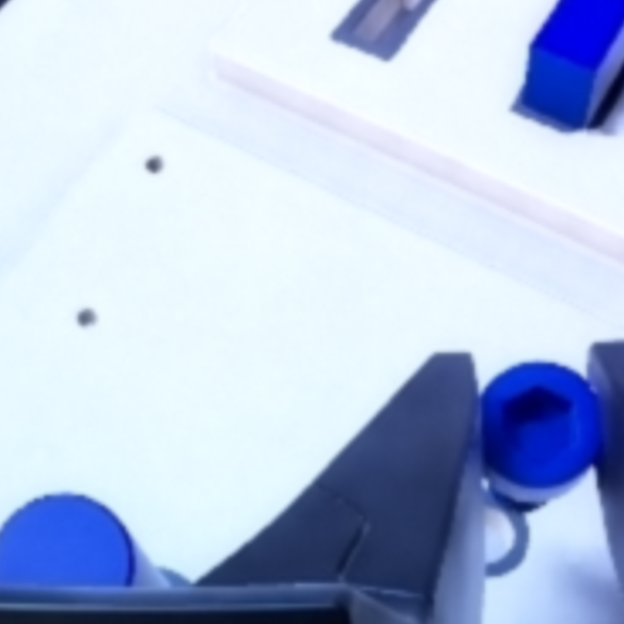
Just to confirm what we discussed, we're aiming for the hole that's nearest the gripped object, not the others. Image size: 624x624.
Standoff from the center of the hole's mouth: 24.8 mm
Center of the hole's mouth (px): (482, 533)

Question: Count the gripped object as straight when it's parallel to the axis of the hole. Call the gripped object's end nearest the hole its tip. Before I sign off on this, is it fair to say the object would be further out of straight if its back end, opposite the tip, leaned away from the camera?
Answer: No

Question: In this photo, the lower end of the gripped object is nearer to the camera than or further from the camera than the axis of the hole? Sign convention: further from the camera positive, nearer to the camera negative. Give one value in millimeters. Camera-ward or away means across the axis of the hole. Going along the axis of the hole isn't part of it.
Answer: -0.1
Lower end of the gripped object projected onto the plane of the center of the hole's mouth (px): (503, 539)
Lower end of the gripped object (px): (521, 480)
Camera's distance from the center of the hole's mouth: 15.6 cm
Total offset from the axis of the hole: 3.1 mm
